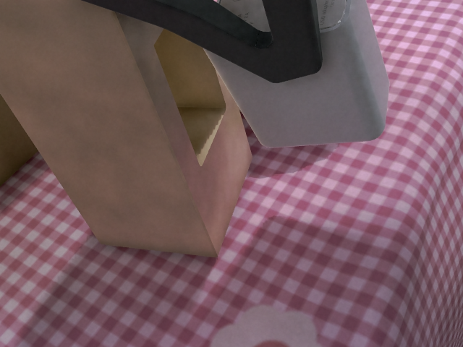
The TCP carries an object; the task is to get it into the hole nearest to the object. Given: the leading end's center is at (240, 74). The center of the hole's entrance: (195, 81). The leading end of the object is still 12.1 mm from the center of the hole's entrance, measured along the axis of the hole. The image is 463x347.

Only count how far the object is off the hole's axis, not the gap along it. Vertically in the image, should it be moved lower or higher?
Lower

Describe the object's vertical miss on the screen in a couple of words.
Too far up

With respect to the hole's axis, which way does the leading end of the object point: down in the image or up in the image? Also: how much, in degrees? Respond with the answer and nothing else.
down, 7°

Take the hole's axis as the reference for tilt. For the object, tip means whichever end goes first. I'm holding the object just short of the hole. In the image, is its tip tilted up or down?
Down

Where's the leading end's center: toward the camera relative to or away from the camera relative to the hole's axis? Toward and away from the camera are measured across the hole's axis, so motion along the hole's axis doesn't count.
away

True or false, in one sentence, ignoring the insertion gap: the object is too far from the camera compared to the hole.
True, it is too far from the camera.

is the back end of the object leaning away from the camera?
no

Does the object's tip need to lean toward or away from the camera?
It needs to lean toward the camera.

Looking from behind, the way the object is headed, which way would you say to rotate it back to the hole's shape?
Clockwise.

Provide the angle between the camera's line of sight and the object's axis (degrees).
64°

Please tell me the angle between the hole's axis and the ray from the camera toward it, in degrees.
66°

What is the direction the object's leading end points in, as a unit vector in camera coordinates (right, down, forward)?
[-0.89, 0.04, 0.46]

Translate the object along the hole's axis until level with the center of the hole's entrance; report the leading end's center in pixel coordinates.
(203, 74)

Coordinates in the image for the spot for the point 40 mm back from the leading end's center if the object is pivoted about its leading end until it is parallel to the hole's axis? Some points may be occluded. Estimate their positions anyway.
(374, 74)
